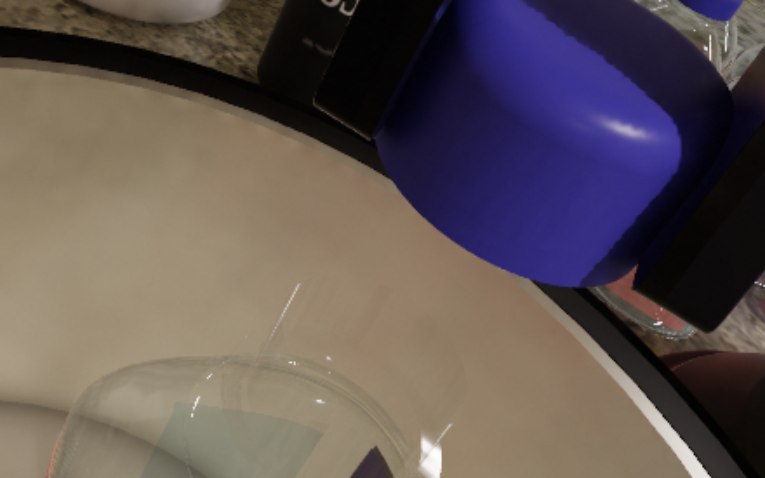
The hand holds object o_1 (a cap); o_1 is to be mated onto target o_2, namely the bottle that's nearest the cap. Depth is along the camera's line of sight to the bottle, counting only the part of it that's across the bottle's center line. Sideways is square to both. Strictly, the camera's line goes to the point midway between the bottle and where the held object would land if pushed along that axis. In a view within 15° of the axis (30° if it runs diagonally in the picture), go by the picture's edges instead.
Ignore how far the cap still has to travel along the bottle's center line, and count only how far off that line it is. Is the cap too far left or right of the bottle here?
right
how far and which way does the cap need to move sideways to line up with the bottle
1.8 mm left
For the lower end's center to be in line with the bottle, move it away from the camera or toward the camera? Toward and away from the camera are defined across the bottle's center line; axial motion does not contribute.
Toward
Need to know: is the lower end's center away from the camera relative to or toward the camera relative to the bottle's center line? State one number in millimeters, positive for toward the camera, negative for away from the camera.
-1.4
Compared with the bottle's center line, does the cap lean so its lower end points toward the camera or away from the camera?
Away
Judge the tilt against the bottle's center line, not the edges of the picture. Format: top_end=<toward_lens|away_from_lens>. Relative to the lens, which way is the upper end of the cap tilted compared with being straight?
top_end=toward_lens
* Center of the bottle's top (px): (374, 347)
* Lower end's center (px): (505, 177)
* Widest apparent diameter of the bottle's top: 210 px
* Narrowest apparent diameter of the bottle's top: 130 px
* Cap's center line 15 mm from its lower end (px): (576, 74)
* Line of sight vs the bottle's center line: 49 degrees
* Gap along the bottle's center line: 30.3 mm
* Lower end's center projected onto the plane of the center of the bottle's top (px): (390, 350)
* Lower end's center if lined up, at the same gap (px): (487, 173)
